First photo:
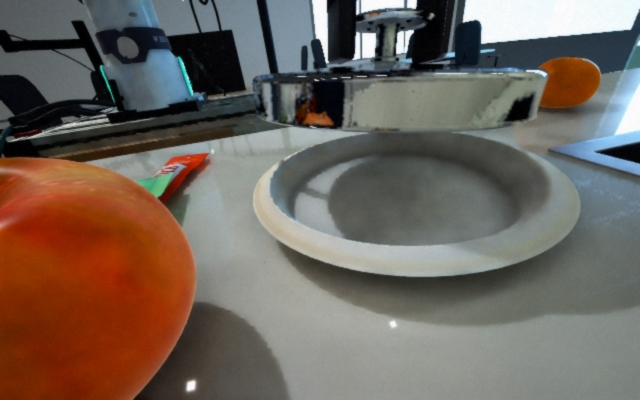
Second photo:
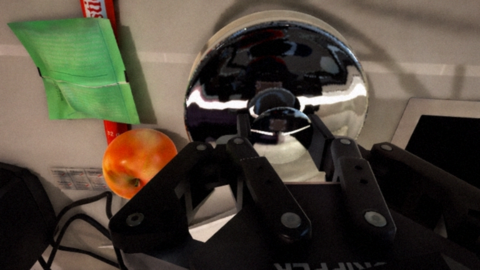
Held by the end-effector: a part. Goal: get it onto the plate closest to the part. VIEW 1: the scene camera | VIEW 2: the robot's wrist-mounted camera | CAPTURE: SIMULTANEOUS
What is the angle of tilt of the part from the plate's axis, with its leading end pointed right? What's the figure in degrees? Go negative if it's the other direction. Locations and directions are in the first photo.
-4.3

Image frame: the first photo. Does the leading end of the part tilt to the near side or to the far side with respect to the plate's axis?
near side

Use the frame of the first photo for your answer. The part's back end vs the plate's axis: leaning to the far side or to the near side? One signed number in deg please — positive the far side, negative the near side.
5.1

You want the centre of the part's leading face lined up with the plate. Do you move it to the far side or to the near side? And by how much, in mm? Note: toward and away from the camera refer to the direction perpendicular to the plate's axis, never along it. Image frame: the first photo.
9.5 mm to the near side

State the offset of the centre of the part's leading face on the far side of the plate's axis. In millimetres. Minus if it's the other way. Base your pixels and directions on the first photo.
9.5
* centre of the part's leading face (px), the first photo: [380, 111]
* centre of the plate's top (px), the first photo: [392, 167]
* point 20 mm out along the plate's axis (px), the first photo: [394, 131]
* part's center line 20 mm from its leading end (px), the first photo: [383, 68]
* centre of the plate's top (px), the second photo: [273, 107]
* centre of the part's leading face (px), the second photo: [272, 110]
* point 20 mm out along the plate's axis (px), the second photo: [273, 118]
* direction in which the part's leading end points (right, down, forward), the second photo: [-0.01, -0.51, 0.86]
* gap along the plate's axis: 28.4 mm
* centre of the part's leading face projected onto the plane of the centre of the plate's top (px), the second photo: [272, 94]
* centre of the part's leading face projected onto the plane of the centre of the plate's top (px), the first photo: [380, 161]
